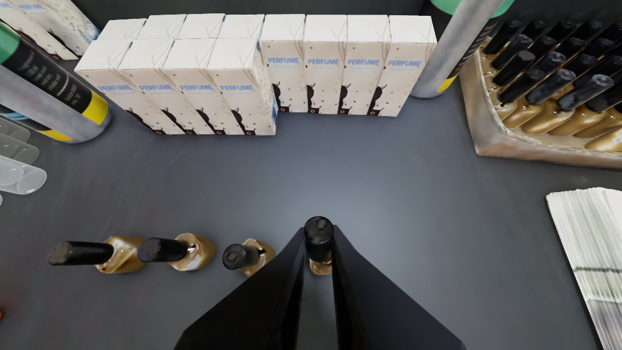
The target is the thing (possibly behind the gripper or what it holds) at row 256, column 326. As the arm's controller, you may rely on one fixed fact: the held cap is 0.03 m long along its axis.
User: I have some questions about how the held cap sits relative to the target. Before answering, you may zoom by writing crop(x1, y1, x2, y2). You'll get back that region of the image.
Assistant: crop(280, 210, 380, 310)
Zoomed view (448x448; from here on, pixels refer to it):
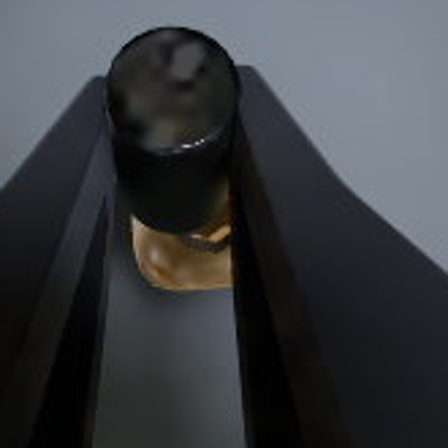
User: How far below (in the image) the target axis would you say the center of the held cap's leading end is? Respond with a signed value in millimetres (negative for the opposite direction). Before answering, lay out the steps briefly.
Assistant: Leading end at (173, 176), target at (209, 208)
Gap along the axis ≈ 5.7 mm
Pushed straight on, it lands at (173, 178)
Its miss has a component of 29.8 px toward the top of the picture
Scale that way ≈ 7.5 px/mm
Offset = 29.8 / 7.5 = 4.0 mm
Answer: -4.0
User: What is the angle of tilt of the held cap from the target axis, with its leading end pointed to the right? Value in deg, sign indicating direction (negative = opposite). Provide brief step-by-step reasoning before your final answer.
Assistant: Leading end at (173, 176)
20 mm back along its center line: (173, 119)
If it were straight, that would be at (174, 169)
The difference has a component of 0.6 px to the left
At about 8.32 px/mm, that's 0.6 / 8.32 = 0.1 mm
Its rear end leans asin(0.1 / 20) = 0° that way
Answer: 0
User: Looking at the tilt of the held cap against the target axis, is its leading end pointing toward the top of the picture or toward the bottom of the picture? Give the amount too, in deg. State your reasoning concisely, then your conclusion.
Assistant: Leading end at (173, 176)
20 mm back along its center line: (173, 119)
If it were straight, that would be at (174, 169)
The difference has a component of 51.2 px toward the top of the picture
At about 8.84 px/mm, that's 51.2 / 8.84 = 5.8 mm
Its rear end leans asin(5.8 / 20) = 17° that way, so its leading end points toward the bottom of the picture
Answer: Down, 17°
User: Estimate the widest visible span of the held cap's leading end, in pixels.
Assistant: 116 px
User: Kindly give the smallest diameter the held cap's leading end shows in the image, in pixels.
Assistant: 112 px
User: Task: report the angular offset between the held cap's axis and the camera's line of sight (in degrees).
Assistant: 19°
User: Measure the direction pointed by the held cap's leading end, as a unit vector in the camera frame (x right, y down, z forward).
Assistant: [0.03, 0.64, 0.76]
